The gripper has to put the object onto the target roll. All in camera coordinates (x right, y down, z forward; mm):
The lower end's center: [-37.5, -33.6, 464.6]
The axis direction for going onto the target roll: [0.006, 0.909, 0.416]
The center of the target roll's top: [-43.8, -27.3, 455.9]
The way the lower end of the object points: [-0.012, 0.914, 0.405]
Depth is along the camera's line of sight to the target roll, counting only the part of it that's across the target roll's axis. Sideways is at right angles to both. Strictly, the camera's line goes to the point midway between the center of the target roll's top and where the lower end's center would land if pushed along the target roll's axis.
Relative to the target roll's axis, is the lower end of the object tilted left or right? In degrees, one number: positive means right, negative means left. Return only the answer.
-1

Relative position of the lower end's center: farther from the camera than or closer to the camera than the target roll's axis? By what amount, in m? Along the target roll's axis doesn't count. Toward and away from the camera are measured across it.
farther, 0.0099 m

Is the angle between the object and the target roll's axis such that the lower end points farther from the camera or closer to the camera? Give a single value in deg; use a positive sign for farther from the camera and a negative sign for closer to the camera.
-1

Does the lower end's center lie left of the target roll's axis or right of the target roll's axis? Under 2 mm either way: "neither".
right
